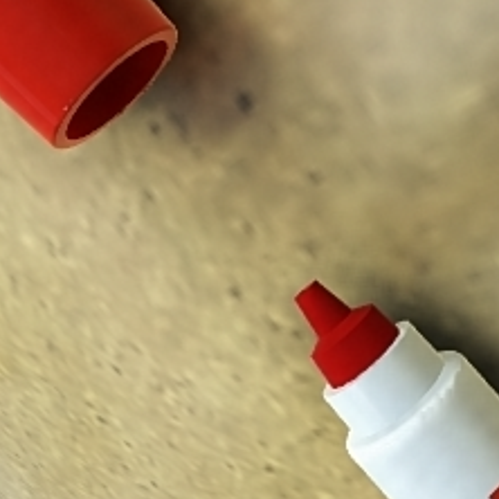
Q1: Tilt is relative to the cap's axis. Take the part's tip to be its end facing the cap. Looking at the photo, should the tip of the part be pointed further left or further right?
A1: It should be pointed further left.
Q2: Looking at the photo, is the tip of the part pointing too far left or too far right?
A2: It's pointing too far right.
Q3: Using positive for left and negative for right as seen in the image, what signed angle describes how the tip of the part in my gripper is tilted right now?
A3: -2.8°
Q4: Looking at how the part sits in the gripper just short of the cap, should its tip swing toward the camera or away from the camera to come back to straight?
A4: Its tip should swing 6.0° toward the camera.
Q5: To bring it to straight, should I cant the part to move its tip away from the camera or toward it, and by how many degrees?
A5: Tip toward the camera, 6.0°
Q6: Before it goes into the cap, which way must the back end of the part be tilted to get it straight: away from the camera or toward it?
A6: The back end must be tilted 6.0° away from the camera.
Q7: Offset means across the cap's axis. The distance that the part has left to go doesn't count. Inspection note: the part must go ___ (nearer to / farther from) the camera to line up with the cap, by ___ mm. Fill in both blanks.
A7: Nearer to, 3 mm
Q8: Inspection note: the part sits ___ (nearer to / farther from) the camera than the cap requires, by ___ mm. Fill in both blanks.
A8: Farther from, 3 mm
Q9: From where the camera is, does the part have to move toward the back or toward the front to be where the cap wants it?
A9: front
